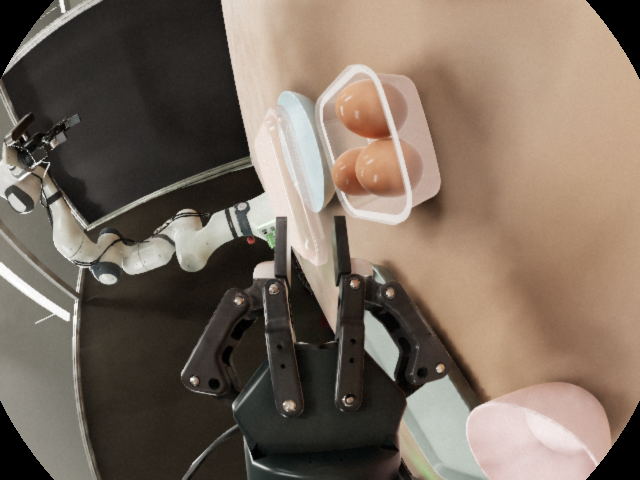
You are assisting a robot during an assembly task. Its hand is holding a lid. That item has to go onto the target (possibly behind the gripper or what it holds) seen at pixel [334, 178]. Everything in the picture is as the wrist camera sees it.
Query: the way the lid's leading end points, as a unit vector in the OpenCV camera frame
[0.91, -0.34, 0.25]
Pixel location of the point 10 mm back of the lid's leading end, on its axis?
[276, 190]
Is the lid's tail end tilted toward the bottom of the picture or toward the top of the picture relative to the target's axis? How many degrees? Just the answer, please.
0 degrees
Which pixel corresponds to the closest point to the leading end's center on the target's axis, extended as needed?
[291, 191]
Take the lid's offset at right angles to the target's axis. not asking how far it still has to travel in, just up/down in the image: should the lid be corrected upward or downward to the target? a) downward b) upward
a
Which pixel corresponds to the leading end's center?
[290, 186]
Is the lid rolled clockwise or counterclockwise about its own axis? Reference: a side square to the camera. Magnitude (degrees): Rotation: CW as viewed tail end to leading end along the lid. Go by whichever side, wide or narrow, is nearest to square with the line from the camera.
4 degrees clockwise
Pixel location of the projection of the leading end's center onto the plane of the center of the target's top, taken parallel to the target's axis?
[332, 173]
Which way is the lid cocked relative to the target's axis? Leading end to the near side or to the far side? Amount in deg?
1 degree to the far side
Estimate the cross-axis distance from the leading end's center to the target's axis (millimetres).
4
